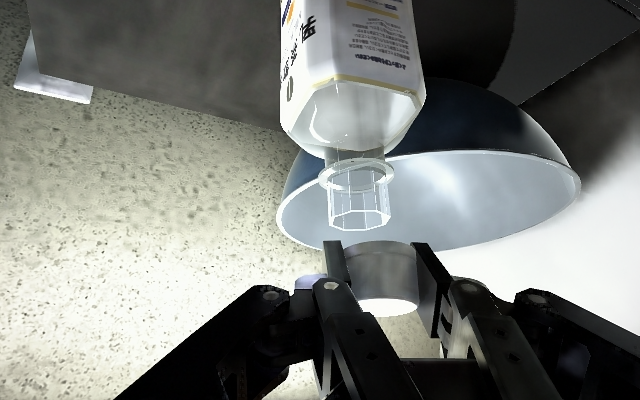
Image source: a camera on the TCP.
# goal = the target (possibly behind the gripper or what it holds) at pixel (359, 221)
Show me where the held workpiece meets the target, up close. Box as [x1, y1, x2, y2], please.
[300, 190, 450, 340]
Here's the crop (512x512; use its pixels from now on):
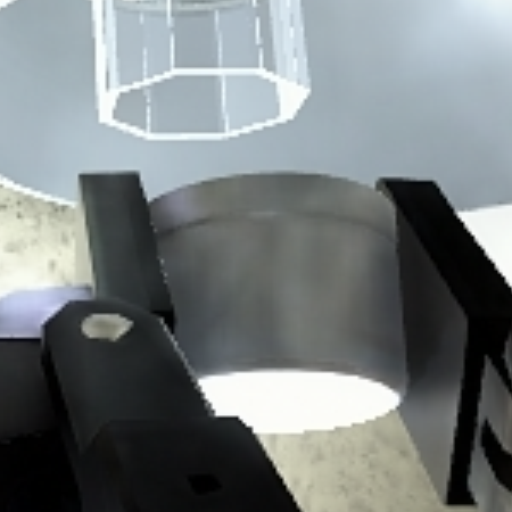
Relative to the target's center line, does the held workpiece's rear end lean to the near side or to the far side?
near side
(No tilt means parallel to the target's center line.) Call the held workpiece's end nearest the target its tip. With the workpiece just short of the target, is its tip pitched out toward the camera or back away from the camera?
Back away from the camera
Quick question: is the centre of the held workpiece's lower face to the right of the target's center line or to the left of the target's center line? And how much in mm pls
right, 6.0 mm
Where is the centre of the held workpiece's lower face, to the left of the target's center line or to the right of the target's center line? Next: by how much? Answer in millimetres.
right, 6.0 mm
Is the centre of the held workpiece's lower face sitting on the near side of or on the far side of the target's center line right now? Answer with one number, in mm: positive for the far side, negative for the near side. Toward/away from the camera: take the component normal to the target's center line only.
2.0
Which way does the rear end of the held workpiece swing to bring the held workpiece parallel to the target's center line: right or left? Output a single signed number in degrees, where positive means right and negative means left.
1
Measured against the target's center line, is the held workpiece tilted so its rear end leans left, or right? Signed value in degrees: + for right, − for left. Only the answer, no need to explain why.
-1
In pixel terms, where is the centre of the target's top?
(201, 106)
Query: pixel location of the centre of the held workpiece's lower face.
(260, 223)
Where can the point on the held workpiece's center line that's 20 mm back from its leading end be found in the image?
(272, 389)
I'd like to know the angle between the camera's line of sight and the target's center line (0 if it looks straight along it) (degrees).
71°
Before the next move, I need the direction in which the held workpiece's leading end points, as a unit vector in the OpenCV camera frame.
[0.00, -0.87, 0.49]
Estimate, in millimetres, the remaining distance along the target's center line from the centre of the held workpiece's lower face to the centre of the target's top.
14.5 mm
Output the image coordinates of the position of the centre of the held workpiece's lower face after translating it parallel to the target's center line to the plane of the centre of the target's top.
(250, 108)
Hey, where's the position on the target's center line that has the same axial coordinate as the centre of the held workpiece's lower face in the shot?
(210, 222)
